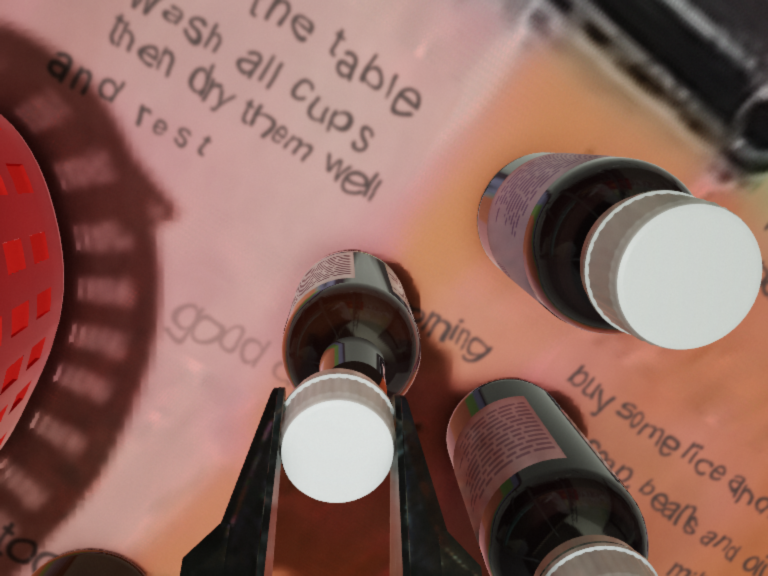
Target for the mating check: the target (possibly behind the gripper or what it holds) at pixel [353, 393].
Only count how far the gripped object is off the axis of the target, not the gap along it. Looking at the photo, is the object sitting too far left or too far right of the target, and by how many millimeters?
Too far left, 3 mm

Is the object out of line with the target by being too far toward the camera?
No

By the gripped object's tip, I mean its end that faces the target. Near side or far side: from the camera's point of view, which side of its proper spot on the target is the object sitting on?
Far side

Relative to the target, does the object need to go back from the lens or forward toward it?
Forward toward the lens, 2 mm.
